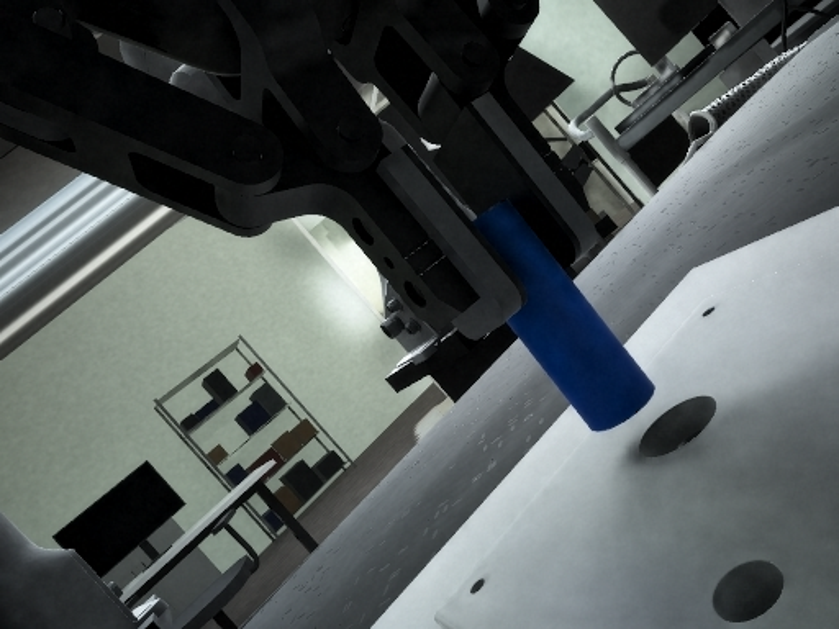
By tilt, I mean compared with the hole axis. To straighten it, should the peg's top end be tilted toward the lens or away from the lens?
Toward the lens, 3 degrees.

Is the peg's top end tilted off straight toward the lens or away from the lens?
Away from the lens, 3 degrees.

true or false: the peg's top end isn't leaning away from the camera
false

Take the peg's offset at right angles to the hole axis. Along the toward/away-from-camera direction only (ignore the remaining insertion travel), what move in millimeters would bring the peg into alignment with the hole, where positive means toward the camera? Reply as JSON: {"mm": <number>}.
{"mm": 5.8}

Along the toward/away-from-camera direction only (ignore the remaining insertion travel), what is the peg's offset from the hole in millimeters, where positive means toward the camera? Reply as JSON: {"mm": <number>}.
{"mm": -5.8}

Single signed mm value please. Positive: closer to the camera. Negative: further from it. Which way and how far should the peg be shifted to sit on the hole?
5.8

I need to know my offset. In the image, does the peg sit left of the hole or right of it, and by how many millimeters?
Left of it, 5.7 mm

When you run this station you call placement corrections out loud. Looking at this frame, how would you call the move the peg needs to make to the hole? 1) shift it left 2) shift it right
2

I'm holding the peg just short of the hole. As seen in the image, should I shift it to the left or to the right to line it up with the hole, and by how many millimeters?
To the right, 5.7 mm

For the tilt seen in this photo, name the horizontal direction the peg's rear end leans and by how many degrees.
Right, 3°

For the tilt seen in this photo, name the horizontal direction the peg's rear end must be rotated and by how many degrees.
Left, 3°
